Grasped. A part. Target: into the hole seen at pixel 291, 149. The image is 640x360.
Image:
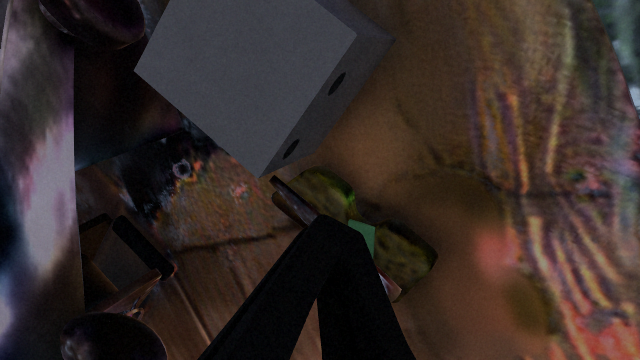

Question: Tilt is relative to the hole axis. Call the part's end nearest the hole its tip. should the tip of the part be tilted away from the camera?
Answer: yes

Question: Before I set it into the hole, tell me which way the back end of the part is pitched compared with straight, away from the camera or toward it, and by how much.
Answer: Away from the camera by 11°

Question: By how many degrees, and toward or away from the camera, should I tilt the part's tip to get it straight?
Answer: 11 degrees, away from the camera.

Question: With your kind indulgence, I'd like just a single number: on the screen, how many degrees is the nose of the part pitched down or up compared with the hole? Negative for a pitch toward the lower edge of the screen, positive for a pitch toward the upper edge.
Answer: +3°

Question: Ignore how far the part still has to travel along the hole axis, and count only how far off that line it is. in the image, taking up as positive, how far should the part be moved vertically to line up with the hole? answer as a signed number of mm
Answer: +9.6 mm

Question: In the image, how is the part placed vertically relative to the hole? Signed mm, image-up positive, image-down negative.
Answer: -9.6 mm

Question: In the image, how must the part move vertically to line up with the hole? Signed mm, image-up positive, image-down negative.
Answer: +9.6 mm
